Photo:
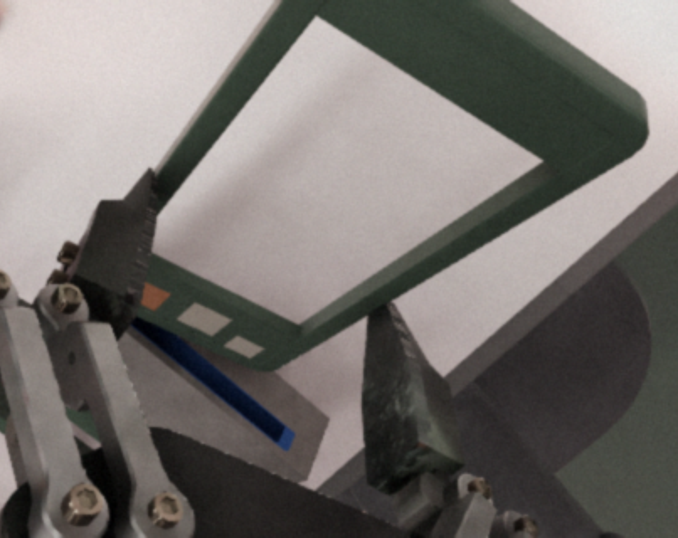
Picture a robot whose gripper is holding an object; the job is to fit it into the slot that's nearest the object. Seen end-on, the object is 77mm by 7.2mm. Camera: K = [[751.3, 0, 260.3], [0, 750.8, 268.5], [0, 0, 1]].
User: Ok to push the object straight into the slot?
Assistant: No. Swing the object's back end 4.5° down in the image and 7.6° away from the camera, pivoting on its leading end. Twist it 11.9° clockwise, as seen from its back end. Move the object 19.4 mm down in the image and 4.9 mm away from the camera. Then slide it straight in.
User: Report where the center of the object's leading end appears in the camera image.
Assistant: (177, 326)
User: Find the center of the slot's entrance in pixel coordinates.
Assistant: (205, 372)
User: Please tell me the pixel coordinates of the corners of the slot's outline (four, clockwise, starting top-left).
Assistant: (129, 297), (285, 426), (278, 443), (118, 313)
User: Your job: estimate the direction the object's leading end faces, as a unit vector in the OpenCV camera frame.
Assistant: [-0.47, 0.40, 0.79]
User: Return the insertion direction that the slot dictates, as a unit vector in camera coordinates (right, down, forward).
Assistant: [-0.60, 0.38, 0.71]
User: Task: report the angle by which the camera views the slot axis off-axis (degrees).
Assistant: 37.5
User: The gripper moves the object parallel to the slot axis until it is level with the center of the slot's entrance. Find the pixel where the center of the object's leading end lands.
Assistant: (170, 331)
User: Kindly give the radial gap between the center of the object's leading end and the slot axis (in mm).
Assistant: 20.0
